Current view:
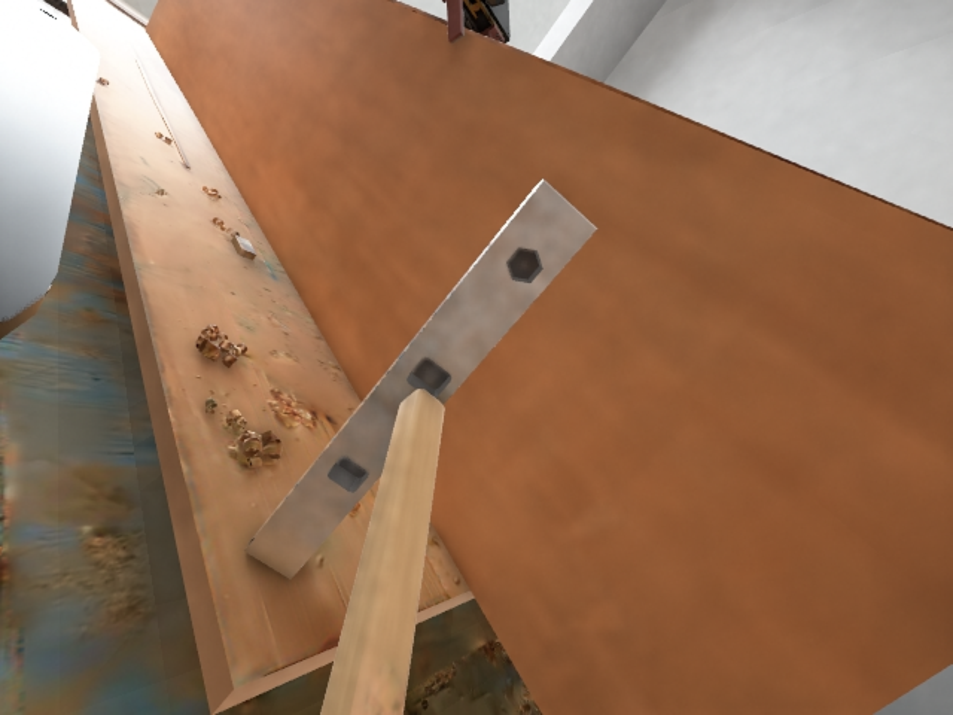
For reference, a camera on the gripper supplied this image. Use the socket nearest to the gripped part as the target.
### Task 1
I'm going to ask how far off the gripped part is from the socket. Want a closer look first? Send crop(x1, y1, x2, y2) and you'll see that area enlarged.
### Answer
crop(350, 360, 520, 530)
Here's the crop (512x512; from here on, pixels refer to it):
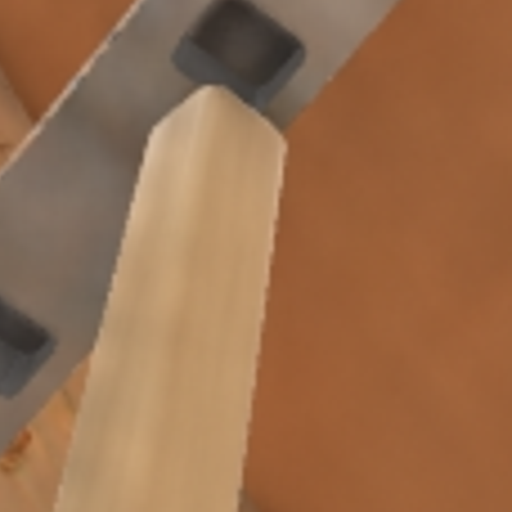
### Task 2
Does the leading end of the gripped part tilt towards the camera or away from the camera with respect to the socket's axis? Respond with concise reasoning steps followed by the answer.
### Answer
If it were straight, the gripped part would be seen about 25° from end-on
It's seen about 39° from end-on
Its back end leans 39 - 25 = 14° away from the camera, so its leading end points towards the camera
Answer: Towards
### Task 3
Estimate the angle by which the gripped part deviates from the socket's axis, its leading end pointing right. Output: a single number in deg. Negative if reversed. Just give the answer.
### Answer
-5
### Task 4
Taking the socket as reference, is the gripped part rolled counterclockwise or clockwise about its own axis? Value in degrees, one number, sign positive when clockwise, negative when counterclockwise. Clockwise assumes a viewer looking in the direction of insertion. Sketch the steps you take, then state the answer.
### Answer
Across its leading end, its midline runs from [181, 100] to [256, 158]
Matched to the socket, that would run from [178, 104] to [260, 155]
So it's rolled about 7° clockwise
Answer: 7
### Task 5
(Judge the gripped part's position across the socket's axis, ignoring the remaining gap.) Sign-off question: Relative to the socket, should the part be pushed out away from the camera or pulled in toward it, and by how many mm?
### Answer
In toward the camera, 10.6 mm
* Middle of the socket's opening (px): [238, 55]
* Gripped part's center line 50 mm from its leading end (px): [178, 345]
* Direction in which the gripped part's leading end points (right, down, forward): [0.01, -0.53, 0.85]
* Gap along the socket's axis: 10.0 mm
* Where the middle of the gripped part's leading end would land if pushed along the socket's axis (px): [227, 107]
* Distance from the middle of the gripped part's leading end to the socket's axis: 10.7 mm
